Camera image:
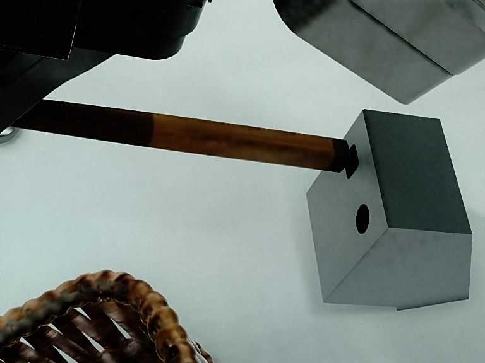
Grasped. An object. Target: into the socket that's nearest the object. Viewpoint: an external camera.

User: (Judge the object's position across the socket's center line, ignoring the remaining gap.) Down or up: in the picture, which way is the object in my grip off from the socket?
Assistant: up
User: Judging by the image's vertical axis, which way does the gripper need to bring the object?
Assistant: Down
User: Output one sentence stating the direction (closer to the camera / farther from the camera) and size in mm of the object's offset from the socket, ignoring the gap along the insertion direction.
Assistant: The object is 3 mm closer to the camera.
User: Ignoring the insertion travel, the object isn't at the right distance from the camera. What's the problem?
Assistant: It's too close to the camera.
